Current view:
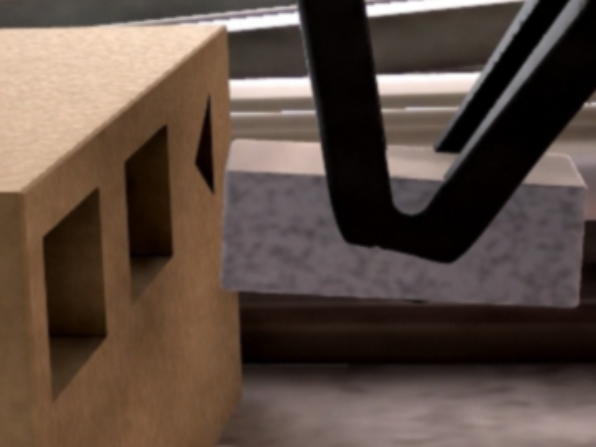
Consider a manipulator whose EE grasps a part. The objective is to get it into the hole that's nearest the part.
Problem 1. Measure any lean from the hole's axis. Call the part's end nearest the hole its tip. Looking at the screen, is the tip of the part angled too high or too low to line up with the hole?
Too high
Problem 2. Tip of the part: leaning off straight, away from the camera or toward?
Toward
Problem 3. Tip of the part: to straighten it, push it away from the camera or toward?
Away
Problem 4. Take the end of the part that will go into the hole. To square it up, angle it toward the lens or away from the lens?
Away from the lens
